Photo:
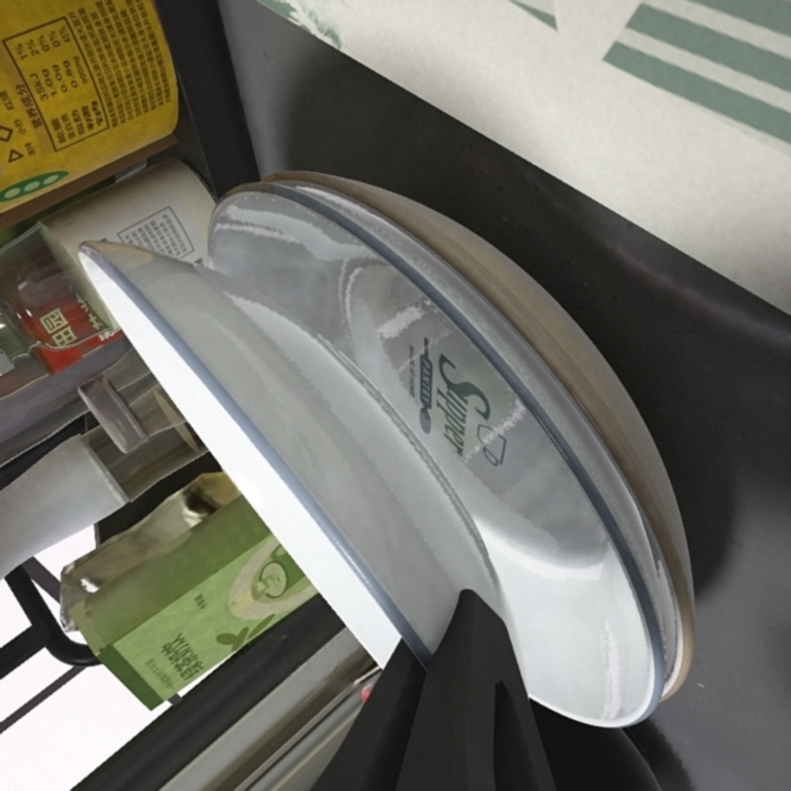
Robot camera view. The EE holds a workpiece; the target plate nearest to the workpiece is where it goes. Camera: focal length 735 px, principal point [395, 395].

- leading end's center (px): [377, 454]
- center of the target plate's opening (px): [391, 475]
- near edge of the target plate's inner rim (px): [509, 391]
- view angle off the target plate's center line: 72°
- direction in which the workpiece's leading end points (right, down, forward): [0.76, -0.59, 0.28]
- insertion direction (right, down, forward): [0.74, -0.56, 0.37]
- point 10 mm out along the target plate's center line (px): [367, 494]
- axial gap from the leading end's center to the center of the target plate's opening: 10 mm
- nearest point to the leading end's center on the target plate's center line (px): [367, 494]
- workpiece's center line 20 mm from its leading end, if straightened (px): [319, 499]
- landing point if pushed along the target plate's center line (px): [404, 432]

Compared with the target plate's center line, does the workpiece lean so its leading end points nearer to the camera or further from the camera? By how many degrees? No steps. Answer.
6° nearer

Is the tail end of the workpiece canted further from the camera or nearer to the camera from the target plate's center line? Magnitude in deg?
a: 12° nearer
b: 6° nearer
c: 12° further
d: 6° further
d

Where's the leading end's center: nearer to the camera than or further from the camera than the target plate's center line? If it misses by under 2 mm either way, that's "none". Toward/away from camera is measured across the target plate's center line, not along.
nearer

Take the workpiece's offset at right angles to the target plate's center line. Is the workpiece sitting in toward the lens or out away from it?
in
